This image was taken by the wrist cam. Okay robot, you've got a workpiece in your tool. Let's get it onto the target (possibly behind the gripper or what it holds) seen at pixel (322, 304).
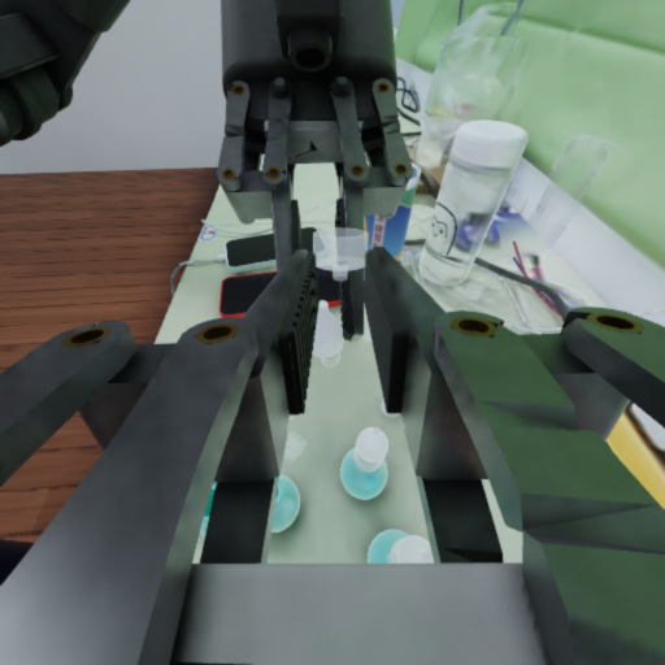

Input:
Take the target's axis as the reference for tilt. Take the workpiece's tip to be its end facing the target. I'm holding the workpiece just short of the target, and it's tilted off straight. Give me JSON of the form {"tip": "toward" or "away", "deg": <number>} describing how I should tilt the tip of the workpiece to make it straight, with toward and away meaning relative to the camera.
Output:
{"tip": "away", "deg": 21.1}
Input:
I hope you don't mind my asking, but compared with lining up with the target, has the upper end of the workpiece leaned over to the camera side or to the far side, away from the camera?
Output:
Far side
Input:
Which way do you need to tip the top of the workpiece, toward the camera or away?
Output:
toward
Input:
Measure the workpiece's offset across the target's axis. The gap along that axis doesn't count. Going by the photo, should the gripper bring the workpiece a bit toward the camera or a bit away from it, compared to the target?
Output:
A bit away from the camera, 1.8 mm.
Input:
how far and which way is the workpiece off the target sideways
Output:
7.1 mm right
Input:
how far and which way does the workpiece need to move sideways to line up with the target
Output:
7.1 mm left
